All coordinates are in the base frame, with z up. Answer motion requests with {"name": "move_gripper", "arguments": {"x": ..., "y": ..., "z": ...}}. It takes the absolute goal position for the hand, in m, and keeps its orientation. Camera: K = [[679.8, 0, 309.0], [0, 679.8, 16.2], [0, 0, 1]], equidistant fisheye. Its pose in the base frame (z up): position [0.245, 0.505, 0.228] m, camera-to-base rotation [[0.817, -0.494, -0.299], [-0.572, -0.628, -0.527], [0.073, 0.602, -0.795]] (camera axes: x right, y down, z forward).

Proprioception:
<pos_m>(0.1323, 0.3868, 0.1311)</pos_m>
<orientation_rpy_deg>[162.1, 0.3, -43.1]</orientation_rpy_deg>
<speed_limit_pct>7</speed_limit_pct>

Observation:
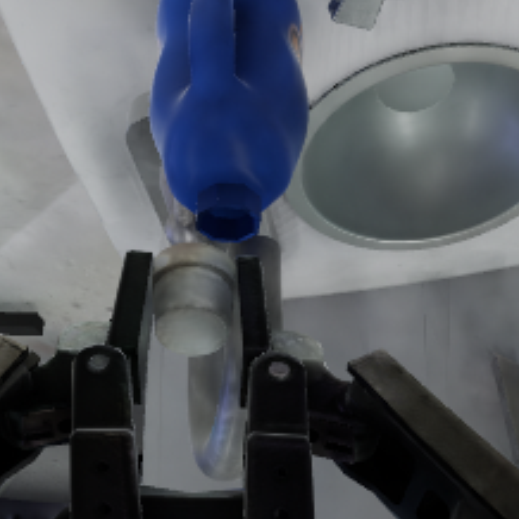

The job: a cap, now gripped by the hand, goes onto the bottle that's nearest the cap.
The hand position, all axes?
(0.1323, 0.3868, 0.1311)
